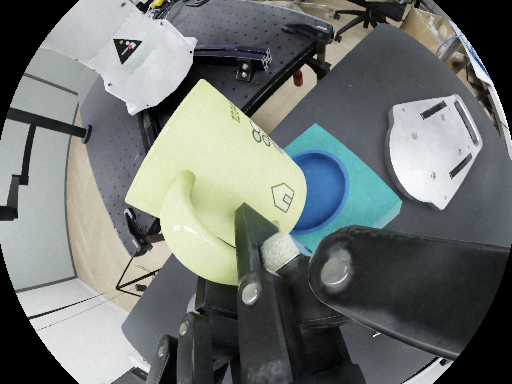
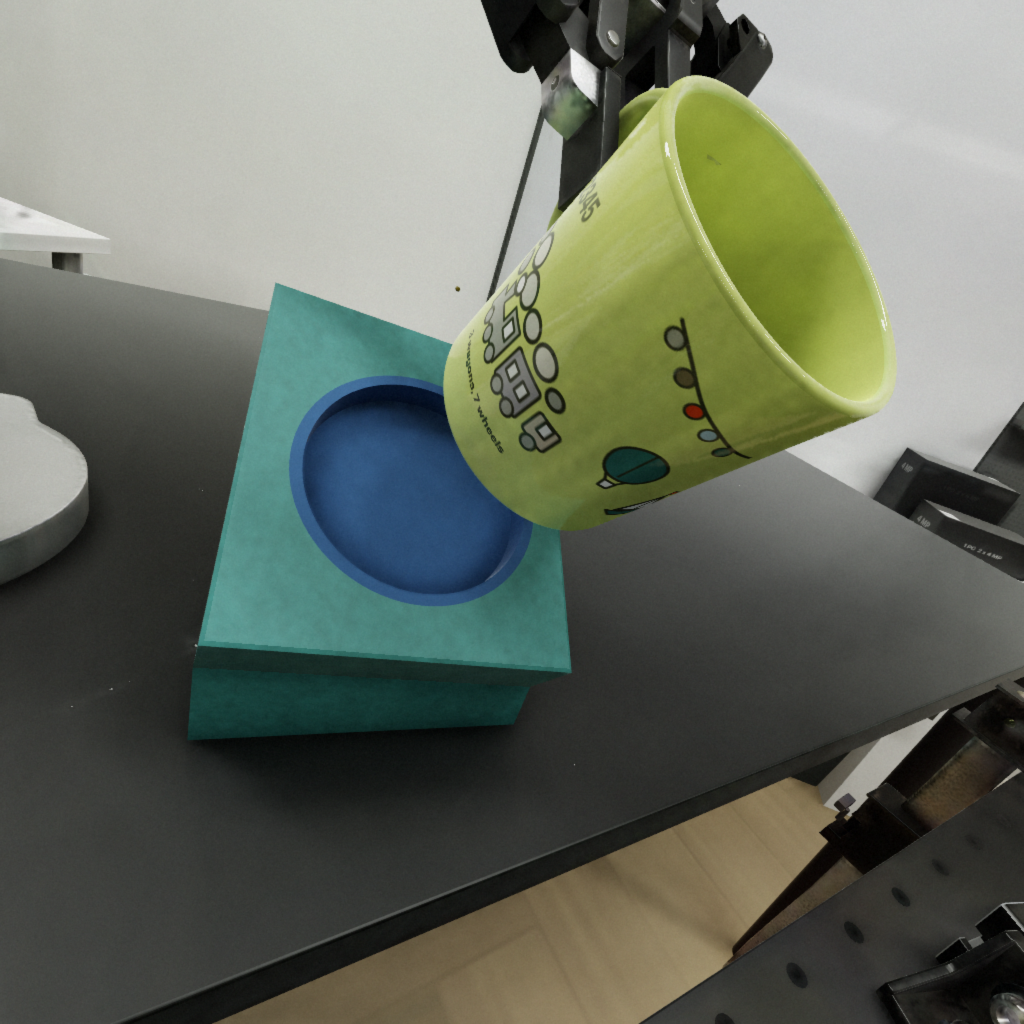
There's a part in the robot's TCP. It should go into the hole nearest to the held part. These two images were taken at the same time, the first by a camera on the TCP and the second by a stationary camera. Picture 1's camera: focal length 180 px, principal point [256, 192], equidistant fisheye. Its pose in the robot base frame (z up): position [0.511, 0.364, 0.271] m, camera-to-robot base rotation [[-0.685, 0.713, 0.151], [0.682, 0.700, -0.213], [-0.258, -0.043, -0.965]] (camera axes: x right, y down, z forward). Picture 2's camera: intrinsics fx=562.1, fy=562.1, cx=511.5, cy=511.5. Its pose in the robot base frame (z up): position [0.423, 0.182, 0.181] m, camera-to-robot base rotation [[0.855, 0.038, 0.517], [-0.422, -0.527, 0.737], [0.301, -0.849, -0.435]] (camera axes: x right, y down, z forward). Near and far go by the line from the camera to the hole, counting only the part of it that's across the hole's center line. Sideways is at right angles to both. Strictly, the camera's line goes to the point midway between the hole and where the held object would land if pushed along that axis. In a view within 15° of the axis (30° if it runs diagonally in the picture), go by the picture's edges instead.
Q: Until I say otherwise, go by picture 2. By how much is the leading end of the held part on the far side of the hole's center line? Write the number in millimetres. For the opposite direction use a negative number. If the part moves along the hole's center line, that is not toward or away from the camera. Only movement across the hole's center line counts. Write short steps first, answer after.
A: Picture 2: leading end at [545, 419], hole at [424, 482]
Picture 1: leading end at [263, 203], hole at [303, 188]
Let g be the gap along the axis, d the offset away from picture 2's camera, and s the offset to the right in picture 2
s ≈ 17.7 mm
In picture 2 it looks 44.5 mm out along the axis: 0.58 g + 0.81 d - 0.06 s = 44.5
In picture 1 it looks 12.7 mm out along the axis: 0.59 g - 0.62 d + 0.52 s = 12.7
Solving: g = 37.1 mm, d = 29.7 mm
Final answer: 29.7

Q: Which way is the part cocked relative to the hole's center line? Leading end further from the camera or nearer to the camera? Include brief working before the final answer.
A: Leading end at [545, 419]
50 mm back along its center line: [648, 346]
If it were straight, that would be at [637, 327]
The difference has a component of 4.1 px nearer to the camera
At about 1.84 px/mm, that's 4.1 / 1.84 = 2.2 mm
Its rear end leans asin(2.2 / 50) = 3° that way, so its leading end points further from the camera
Final answer: Further

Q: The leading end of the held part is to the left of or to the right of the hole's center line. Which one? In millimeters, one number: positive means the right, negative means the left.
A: 17.7

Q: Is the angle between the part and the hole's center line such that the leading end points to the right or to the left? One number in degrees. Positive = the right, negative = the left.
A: -7
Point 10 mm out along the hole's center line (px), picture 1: [298, 183]
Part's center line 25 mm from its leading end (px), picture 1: [241, 189]
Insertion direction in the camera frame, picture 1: [0.59, 0.42, 0.68]
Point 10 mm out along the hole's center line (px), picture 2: [434, 469]
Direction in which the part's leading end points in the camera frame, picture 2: [-0.55, 0.30, 0.78]
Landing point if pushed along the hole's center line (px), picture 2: [497, 468]
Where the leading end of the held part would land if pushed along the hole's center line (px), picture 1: [284, 217]

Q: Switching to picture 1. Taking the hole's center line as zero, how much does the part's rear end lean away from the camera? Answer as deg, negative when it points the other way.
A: 7

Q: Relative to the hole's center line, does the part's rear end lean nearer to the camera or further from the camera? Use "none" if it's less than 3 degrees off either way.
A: Further
